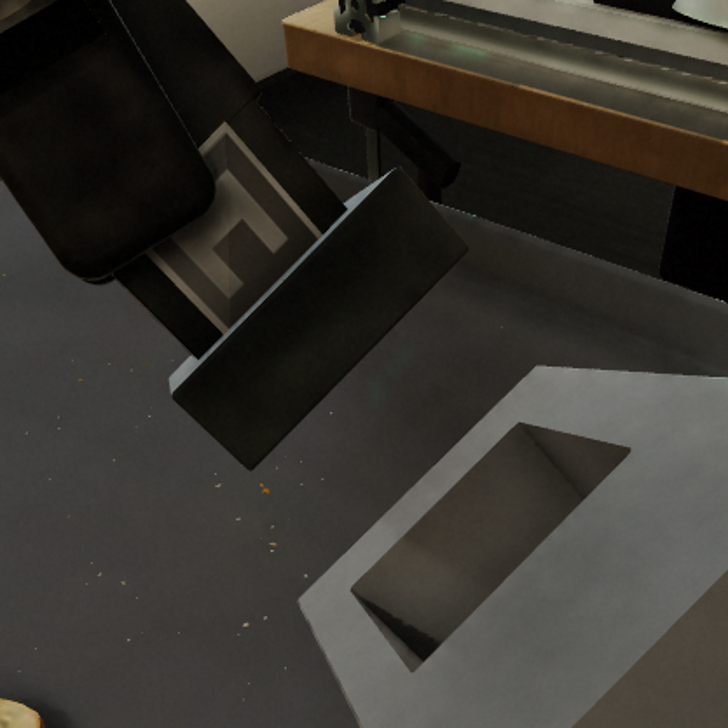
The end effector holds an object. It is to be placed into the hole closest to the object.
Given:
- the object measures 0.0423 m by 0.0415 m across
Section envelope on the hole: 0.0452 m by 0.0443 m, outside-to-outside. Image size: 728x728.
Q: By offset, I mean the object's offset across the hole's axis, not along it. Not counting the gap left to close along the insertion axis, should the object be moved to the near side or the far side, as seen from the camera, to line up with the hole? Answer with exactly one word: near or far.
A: near
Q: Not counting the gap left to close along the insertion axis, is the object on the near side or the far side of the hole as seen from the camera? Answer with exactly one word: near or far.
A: far
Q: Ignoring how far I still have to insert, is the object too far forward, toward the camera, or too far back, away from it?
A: It's too far back.
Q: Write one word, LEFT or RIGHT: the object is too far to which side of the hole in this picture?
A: RIGHT
